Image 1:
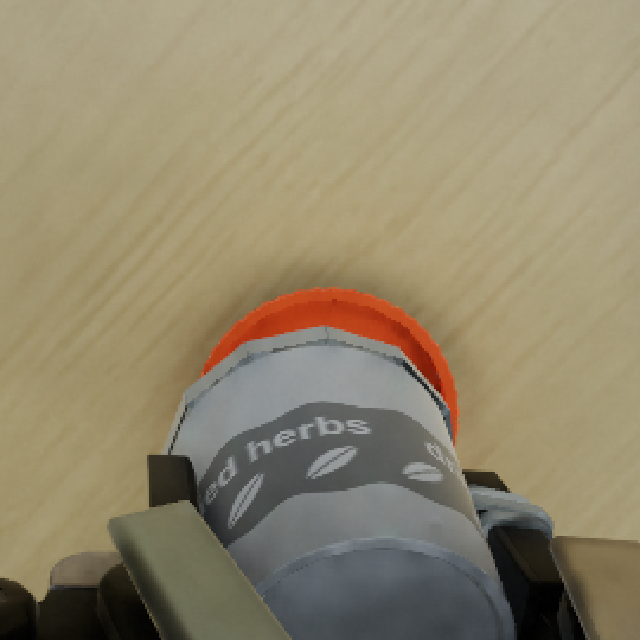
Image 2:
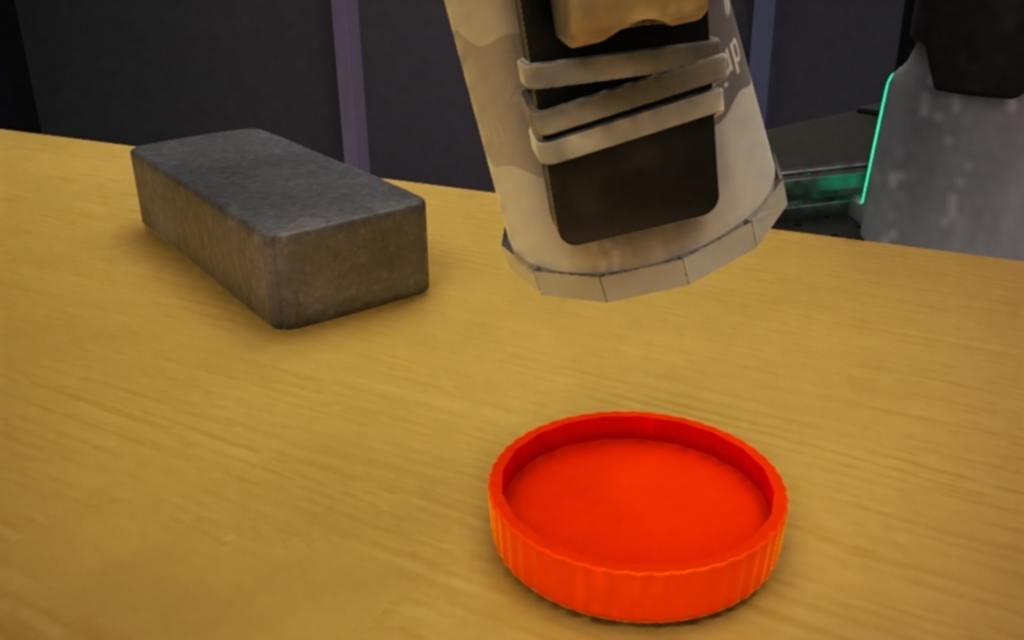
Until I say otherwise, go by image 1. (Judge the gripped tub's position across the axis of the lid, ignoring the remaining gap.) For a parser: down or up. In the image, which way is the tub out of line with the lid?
up

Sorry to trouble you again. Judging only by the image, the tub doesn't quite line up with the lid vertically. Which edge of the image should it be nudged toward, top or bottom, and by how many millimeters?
Bottom, 1.3 mm

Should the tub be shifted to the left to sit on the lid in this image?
No

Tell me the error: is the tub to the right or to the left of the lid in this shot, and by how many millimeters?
To the left, 5.6 millimeters

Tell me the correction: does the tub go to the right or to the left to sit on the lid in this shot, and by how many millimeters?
To the right, 5.6 millimeters

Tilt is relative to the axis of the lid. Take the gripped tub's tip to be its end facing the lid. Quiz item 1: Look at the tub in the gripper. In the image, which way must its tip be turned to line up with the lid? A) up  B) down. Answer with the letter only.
B

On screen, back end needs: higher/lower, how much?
Higher, 19°

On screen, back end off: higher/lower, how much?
Lower, 19°

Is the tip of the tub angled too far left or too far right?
Too far left

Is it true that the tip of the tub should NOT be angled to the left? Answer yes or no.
yes
